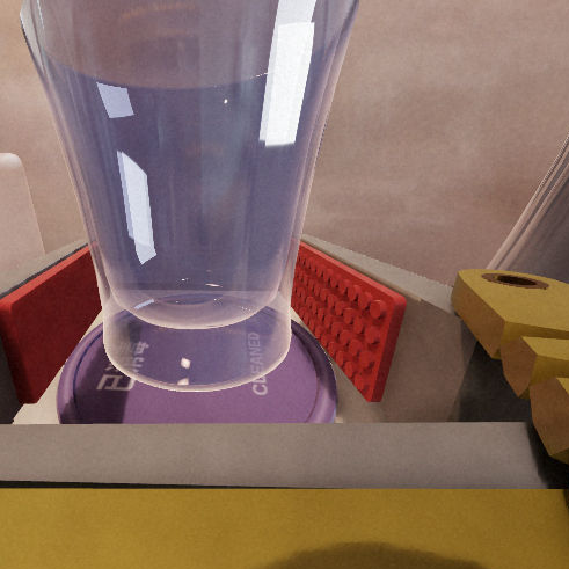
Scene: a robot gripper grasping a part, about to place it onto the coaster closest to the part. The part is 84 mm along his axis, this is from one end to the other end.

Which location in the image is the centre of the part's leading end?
(195, 334)
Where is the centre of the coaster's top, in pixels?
(193, 354)
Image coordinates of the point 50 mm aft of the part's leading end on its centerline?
(191, 185)
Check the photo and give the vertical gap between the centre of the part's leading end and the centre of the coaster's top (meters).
0.004 m
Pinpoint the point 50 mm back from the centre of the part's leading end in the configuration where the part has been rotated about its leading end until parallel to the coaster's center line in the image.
(189, 186)
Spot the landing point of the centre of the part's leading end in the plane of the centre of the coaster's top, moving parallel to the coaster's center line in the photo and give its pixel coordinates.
(196, 343)
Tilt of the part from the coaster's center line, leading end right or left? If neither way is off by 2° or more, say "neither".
neither
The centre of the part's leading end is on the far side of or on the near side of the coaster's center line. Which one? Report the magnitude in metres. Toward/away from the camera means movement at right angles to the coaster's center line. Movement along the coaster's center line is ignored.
Far side, 0.006 m
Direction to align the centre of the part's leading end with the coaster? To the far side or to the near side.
Near side
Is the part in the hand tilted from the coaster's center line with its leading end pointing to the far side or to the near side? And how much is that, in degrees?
Near side, 6°
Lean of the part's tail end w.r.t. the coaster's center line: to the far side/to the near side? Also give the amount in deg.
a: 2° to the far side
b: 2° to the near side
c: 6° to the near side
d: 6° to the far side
d
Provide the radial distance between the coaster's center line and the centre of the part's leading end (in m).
0.006 m
